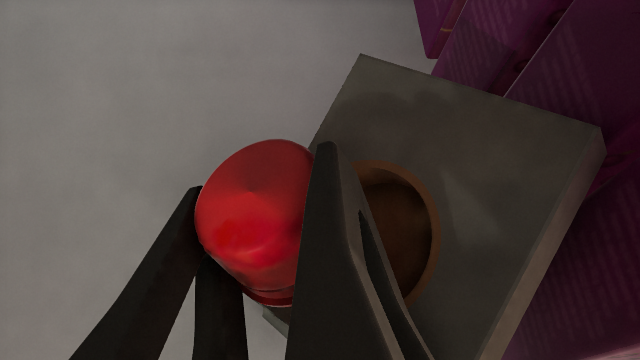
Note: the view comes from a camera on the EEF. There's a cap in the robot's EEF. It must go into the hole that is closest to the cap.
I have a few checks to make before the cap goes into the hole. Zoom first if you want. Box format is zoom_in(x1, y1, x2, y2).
zoom_in(210, 60, 510, 360)
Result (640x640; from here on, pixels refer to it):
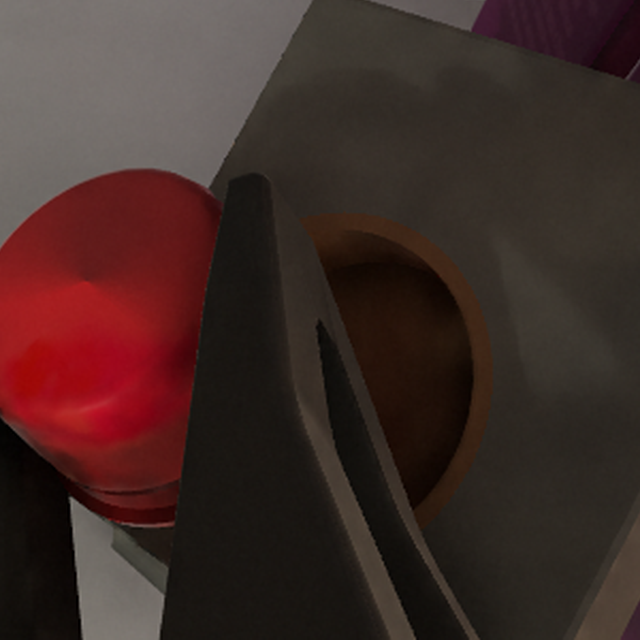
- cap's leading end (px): (184, 387)
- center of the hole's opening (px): (314, 385)
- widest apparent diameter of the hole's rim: 332 px
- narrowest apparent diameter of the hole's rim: 289 px
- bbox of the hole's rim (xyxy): [174, 229, 473, 554]
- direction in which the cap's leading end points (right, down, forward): [0.42, 0.55, 0.72]
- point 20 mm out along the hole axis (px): (229, 339)
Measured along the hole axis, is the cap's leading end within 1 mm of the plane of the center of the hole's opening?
no
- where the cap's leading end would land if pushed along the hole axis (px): (256, 419)
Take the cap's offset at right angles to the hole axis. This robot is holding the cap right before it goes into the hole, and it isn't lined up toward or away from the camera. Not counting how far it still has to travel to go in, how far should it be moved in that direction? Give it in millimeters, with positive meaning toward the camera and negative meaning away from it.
+5 mm
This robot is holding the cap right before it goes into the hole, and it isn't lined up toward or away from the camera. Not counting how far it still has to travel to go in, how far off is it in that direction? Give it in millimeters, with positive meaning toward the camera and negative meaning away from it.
-5 mm
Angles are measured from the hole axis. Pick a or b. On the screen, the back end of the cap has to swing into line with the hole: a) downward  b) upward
a
